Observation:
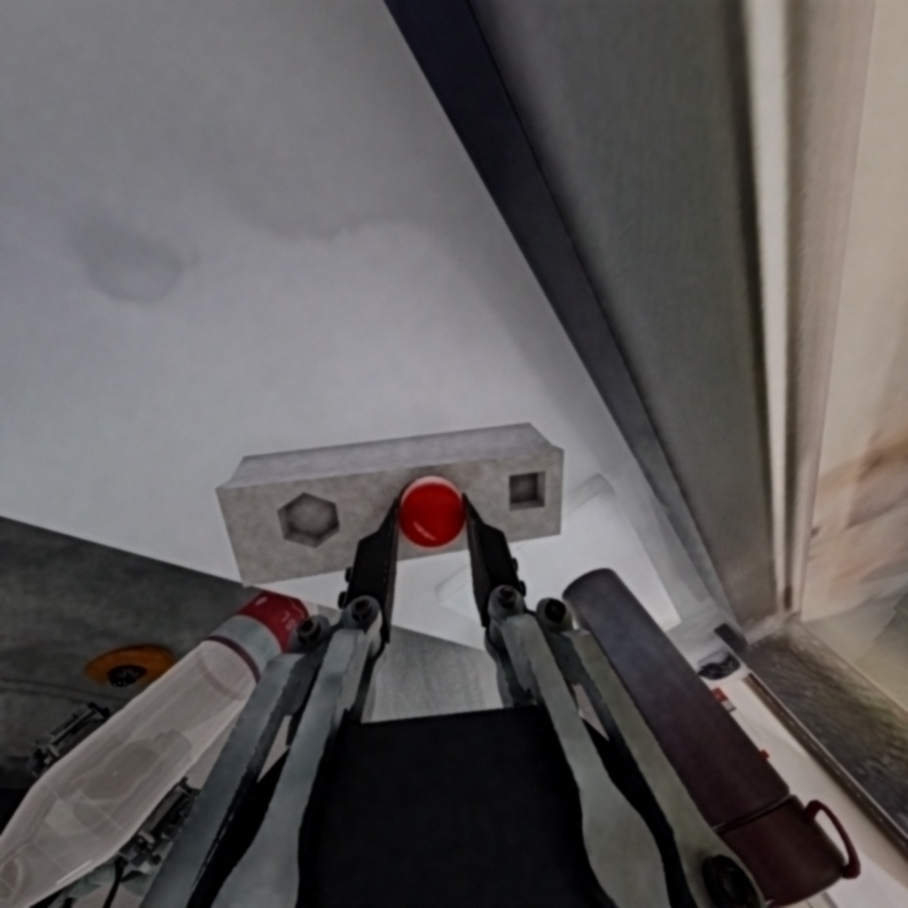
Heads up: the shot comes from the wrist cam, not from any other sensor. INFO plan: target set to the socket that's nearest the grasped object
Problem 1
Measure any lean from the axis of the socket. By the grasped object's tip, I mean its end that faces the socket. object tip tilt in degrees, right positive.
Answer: 5.5

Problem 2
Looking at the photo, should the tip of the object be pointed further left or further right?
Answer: It should be pointed further left.

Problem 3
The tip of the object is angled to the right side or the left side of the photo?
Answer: It is angled to the right side.

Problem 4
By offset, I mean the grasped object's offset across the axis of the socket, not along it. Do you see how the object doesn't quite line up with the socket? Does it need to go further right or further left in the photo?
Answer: It needs to go further left.

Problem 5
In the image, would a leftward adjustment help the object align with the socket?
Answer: Yes

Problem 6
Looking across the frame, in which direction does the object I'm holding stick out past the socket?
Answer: To the right.

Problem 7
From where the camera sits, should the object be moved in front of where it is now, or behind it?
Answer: behind

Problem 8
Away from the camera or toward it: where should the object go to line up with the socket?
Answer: Away from it

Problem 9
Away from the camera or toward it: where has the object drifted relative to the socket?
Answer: Toward it
